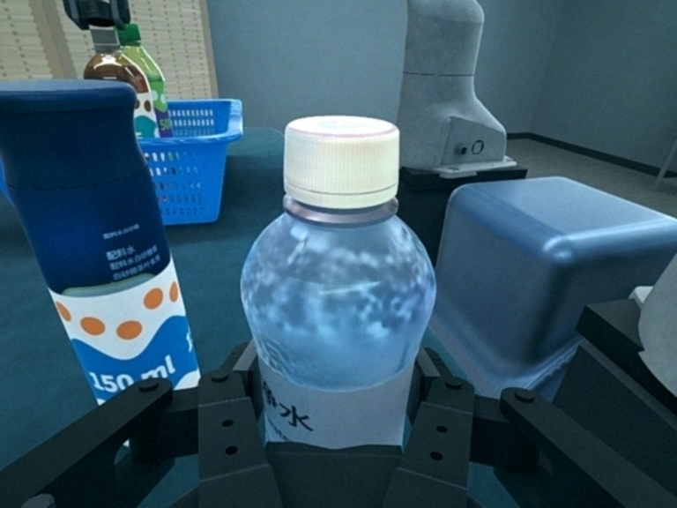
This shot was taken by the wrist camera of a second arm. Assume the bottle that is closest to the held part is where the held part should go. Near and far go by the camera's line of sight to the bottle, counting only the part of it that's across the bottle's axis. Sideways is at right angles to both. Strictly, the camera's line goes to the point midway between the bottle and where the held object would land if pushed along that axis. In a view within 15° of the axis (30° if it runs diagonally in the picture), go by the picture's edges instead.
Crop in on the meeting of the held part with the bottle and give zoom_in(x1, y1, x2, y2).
zoom_in(60, 0, 160, 100)
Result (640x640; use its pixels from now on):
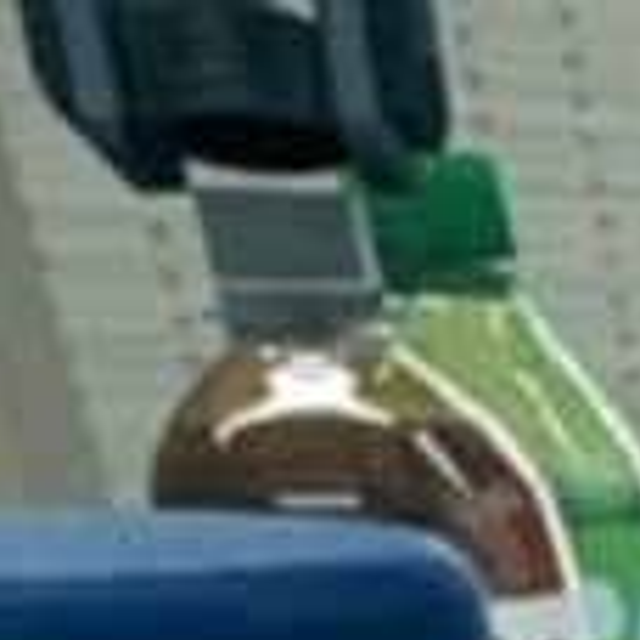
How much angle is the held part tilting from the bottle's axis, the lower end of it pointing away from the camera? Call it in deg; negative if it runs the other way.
-15.3
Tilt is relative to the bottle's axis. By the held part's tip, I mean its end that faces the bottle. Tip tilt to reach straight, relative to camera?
15.3° away from the camera.
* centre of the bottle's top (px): x=276, y=191
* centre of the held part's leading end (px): x=256, y=143
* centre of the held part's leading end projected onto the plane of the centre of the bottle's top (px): x=267, y=189
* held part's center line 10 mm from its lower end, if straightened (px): x=237, y=69
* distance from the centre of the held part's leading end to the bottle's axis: 5.5 mm
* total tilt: 15.5°
